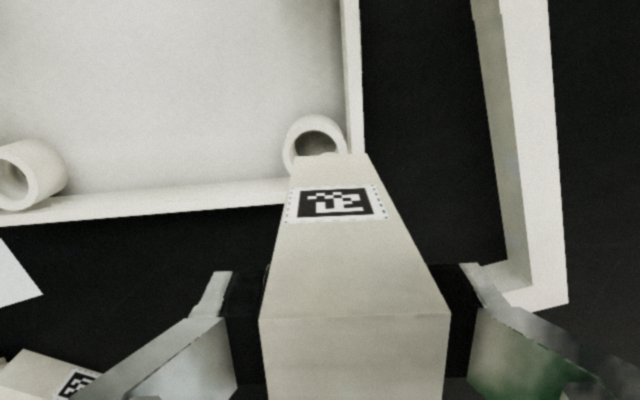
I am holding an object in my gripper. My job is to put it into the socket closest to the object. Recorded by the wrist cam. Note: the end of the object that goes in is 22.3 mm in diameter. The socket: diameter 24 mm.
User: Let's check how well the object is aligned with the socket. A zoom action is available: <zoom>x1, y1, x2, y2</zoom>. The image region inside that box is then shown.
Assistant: <zoom>250, 100, 400, 250</zoom>
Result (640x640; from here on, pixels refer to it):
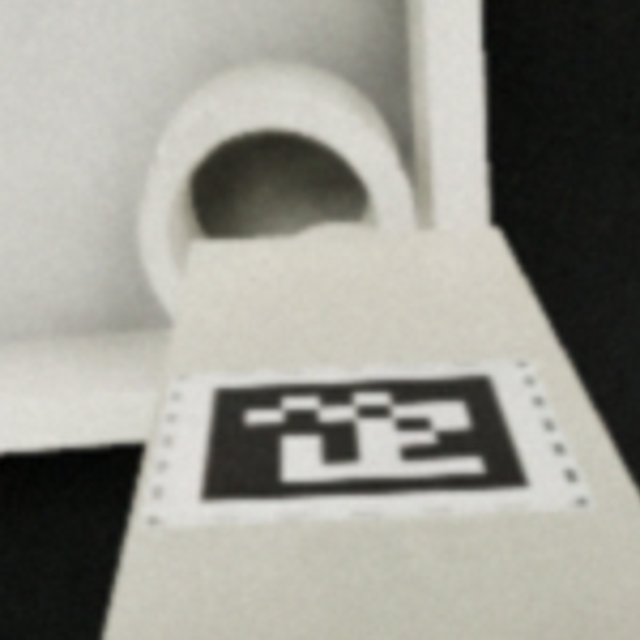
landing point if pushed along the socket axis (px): (340, 293)
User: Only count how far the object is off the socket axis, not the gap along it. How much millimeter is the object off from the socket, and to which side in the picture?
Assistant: 7 mm to the right
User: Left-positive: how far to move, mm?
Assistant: 7 mm
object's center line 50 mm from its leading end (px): (361, 473)
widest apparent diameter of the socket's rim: 207 px
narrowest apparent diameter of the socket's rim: 200 px
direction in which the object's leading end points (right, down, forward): [-0.01, -0.37, 0.93]
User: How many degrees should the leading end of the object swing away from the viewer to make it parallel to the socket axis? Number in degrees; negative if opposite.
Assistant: -0.2
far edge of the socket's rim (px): (279, 331)
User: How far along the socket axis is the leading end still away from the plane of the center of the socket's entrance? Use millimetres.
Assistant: Hard to tell from nearly end-on: probably 0 to 14 mm. A side view would settle it.
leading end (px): (341, 303)
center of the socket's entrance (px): (273, 233)
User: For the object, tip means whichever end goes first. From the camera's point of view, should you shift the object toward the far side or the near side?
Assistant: The near side
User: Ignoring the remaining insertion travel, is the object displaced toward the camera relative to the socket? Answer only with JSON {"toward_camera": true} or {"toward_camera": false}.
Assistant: {"toward_camera": false}
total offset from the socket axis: 11 mm
